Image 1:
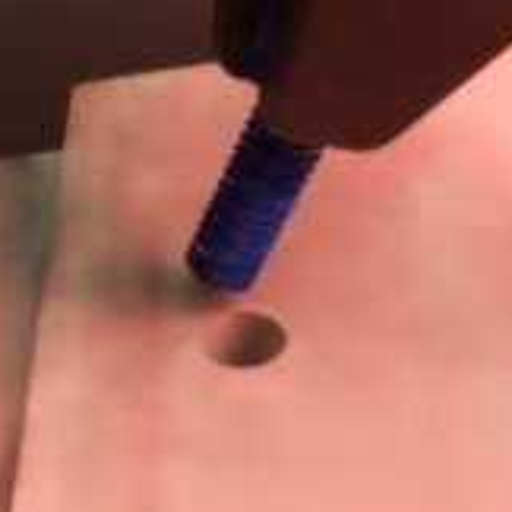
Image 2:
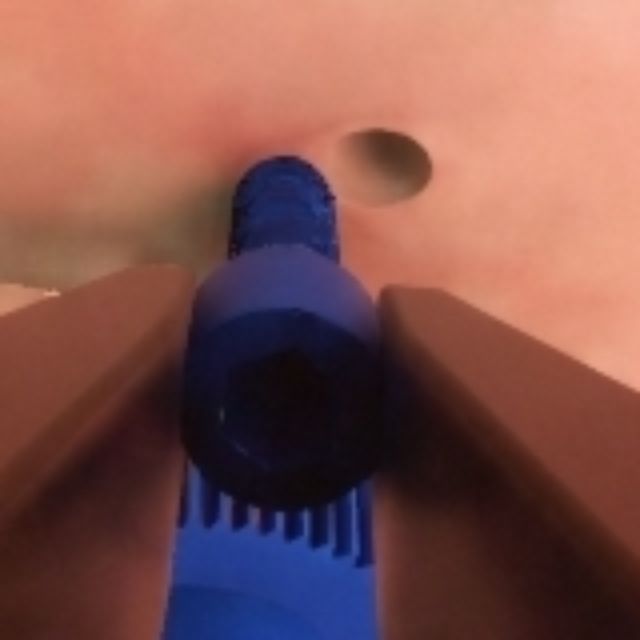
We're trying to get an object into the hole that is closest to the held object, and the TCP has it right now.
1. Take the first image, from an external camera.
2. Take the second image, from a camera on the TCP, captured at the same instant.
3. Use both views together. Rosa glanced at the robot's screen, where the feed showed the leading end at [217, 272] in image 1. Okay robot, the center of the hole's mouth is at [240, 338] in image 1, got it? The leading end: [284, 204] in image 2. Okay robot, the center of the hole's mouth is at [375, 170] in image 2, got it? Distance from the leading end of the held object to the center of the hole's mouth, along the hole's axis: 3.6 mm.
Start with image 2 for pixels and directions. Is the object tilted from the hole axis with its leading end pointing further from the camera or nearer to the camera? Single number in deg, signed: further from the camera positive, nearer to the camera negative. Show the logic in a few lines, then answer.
If it were straight, the object would be seen about 49° from end-on
It's seen about 24° from end-on
Its tail end leans 49 - 24 = 25° nearer to the camera, so its leading end points further from the camera
Answer: +25

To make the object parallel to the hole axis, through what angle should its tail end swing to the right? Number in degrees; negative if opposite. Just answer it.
-1

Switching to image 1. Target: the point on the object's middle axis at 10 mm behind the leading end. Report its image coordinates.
[258, 190]

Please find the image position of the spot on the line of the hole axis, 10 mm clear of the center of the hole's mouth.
[242, 259]

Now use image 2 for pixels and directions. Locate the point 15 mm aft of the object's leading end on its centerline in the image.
[283, 298]

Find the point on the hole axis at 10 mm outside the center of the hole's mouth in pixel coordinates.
[382, 273]

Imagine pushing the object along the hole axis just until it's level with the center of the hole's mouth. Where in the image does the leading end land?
[284, 170]

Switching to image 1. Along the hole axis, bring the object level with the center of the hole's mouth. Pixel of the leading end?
[217, 298]

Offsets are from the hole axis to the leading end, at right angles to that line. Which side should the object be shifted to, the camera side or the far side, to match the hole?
The camera side, 7.0 mm.

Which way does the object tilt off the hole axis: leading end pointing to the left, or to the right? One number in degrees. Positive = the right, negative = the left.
-24
